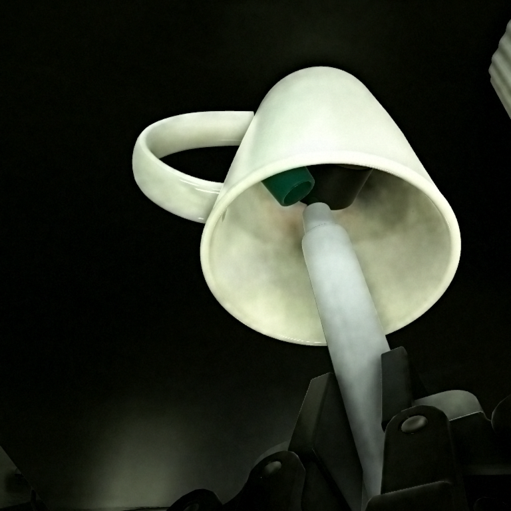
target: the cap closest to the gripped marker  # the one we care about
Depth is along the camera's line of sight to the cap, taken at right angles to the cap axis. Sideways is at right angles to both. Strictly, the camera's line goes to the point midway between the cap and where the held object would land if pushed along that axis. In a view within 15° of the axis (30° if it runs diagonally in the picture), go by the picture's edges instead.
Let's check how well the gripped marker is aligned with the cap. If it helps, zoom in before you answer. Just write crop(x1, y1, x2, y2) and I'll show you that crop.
crop(260, 150, 400, 290)
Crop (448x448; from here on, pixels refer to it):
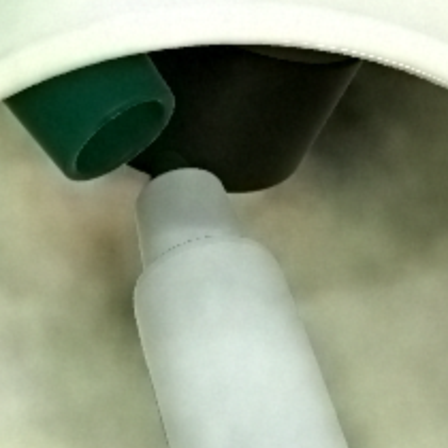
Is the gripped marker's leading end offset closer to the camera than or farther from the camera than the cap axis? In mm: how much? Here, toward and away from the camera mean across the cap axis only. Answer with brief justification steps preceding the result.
Leading end at (165, 158), cap at (121, 138)
Gap along the axis ≈ 3.4 mm
Pushed straight in, it lands at (150, 138)
Its miss has a component of 16.5 px farther from the camera
Scale that way ≈ 2.93 px/mm
Offset = 16.5 / 2.93 = 5.6 mm
Answer: 5.6 mm farther
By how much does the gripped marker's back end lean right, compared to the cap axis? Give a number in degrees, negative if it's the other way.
-13
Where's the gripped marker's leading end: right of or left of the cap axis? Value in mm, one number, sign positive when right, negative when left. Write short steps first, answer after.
Leading end at (165, 158), cap at (121, 138)
Gap along the axis ≈ 3.4 mm
Pushed straight in, it lands at (150, 138)
Its miss has a component of 24.5 px right
Scale that way ≈ 8.17 px/mm
Offset = 24.5 / 8.17 = 3.0 mm
Answer: 3.0
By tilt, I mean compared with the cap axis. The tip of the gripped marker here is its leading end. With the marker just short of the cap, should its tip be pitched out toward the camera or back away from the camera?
Out toward the camera
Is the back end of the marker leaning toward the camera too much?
Yes
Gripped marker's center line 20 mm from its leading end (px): (202, 277)
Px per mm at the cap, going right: 8.3
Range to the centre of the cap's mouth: 17.4 cm
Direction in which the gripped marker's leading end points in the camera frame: [-0.14, -0.77, 0.62]
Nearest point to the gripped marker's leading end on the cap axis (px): (136, 160)
